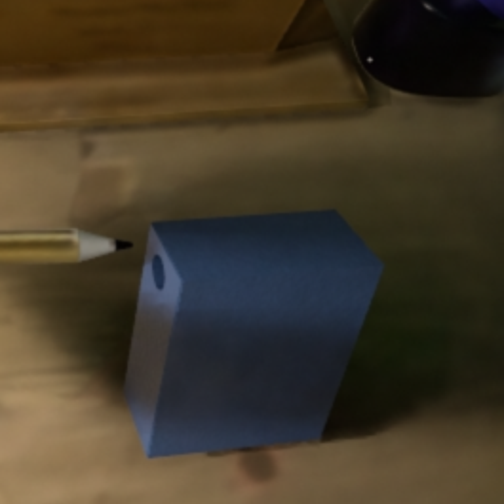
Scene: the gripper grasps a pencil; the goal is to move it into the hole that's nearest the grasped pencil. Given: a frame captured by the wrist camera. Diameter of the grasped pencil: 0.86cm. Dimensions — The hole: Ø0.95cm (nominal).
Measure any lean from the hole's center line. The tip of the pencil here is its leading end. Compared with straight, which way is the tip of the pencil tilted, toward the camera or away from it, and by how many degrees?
Toward the camera, 6°
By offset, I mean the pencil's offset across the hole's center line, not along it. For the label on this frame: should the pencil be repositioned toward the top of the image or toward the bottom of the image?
Bottom
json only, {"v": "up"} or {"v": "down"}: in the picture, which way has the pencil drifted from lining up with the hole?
{"v": "up"}
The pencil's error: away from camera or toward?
Toward the camera.
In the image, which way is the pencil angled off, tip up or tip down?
Tip down
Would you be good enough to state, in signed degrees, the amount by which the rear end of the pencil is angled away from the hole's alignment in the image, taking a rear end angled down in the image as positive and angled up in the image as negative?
-3°
